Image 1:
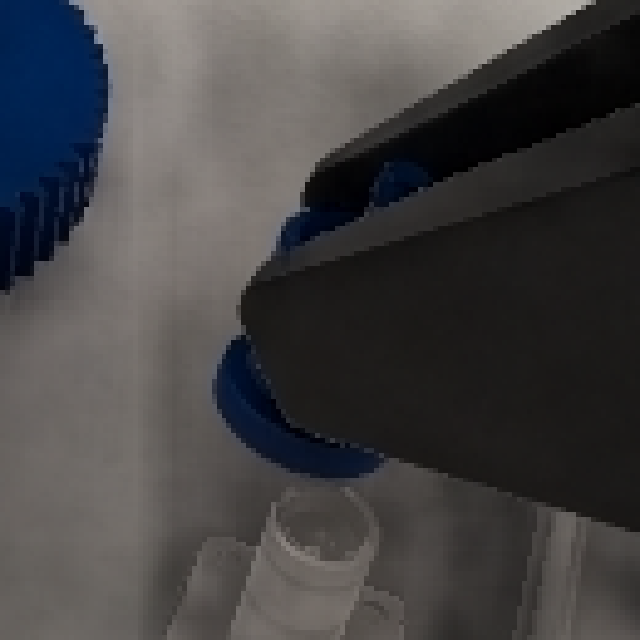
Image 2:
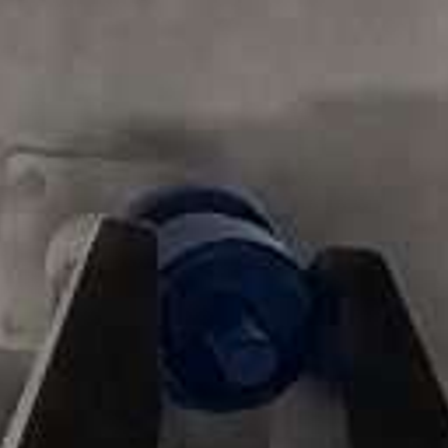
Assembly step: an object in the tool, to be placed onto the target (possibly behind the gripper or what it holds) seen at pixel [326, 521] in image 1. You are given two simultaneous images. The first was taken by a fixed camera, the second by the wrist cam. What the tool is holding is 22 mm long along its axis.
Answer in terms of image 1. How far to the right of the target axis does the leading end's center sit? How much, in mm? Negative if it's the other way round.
-4

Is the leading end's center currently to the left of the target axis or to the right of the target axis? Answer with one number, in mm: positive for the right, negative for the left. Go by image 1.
-4

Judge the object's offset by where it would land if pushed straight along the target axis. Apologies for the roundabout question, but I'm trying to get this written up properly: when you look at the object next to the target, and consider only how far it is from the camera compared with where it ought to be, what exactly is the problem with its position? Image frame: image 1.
It's too far from the camera

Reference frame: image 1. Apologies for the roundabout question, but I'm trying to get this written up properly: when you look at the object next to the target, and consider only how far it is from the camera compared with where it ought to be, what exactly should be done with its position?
Move it closer to the camera

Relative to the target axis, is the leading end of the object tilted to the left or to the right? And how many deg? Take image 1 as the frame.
left, 4°

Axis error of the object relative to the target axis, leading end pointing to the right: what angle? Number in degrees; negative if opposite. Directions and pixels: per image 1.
-4

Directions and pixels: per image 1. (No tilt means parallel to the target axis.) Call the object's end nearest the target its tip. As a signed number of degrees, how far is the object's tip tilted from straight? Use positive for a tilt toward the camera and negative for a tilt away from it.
+7°

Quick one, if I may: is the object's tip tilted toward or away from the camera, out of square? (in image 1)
Toward
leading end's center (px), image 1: [303, 415]
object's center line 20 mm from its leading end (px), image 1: [401, 193]
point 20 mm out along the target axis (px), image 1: [401, 319]
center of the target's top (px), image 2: [101, 301]
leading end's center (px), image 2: [188, 267]
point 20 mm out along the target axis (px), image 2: [112, 369]
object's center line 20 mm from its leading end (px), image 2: [246, 356]
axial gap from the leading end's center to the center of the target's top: 3 mm
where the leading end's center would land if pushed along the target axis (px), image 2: [185, 258]
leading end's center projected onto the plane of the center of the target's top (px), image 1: [293, 446]
